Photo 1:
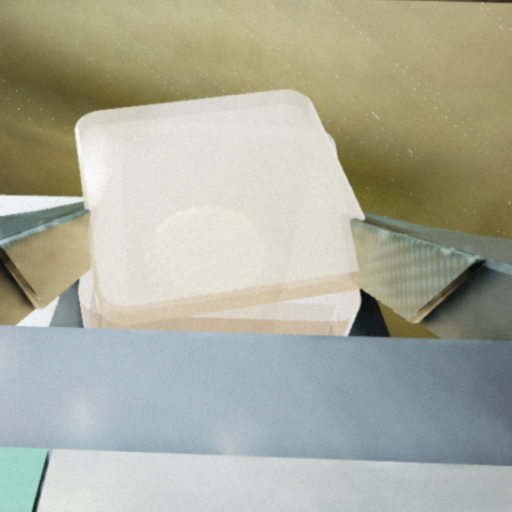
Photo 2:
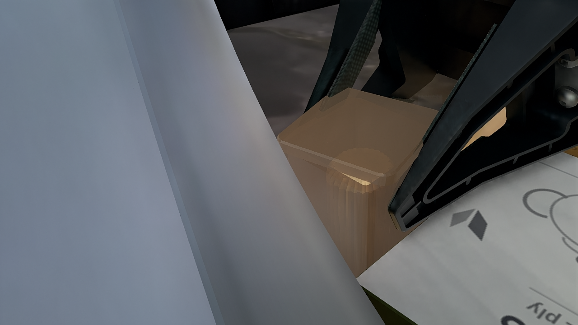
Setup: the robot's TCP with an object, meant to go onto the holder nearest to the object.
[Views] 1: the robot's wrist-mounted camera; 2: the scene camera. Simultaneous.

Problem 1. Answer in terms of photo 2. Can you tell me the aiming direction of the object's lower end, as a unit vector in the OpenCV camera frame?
[0.07, 0.80, 0.59]

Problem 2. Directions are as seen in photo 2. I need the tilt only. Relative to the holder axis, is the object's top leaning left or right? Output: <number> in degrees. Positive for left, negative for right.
0

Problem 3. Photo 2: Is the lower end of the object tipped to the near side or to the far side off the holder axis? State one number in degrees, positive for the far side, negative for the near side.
0

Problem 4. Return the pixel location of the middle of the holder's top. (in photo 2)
[360, 138]

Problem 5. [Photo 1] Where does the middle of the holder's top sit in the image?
[218, 209]

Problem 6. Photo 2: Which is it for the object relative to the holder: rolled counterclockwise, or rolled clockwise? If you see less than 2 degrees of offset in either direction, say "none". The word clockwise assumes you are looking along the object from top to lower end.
counterclockwise

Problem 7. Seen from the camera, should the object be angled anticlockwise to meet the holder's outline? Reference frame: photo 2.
No

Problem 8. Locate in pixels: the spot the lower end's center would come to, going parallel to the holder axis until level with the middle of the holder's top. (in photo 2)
[360, 140]

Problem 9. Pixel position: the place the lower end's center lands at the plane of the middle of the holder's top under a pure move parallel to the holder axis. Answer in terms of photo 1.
[214, 207]

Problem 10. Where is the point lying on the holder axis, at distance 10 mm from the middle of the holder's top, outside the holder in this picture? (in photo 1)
[223, 164]

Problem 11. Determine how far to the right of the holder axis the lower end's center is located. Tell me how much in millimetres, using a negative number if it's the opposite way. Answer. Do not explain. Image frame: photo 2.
+0.3

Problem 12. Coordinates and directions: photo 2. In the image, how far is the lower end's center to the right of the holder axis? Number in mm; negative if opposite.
+0.3

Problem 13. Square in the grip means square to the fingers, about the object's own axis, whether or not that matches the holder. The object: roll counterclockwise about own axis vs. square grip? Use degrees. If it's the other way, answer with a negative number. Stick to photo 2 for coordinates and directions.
+12

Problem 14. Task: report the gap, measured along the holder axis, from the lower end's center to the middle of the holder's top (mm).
1.8

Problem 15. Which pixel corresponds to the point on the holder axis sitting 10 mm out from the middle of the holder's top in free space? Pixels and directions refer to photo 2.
[359, 111]

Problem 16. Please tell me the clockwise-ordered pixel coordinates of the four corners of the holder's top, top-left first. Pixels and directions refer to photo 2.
[271, 142], [354, 94], [451, 135], [367, 196]

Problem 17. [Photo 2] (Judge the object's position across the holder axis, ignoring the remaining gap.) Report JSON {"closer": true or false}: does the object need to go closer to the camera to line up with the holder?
{"closer": false}

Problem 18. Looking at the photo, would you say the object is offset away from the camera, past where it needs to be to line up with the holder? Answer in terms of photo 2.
No

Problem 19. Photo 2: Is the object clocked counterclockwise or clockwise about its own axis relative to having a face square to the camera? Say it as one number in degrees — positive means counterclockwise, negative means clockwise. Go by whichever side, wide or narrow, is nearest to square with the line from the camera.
-29

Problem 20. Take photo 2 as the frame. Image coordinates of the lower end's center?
[360, 135]

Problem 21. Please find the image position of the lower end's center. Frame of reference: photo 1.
[214, 200]

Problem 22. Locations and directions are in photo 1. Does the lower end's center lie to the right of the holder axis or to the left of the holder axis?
left
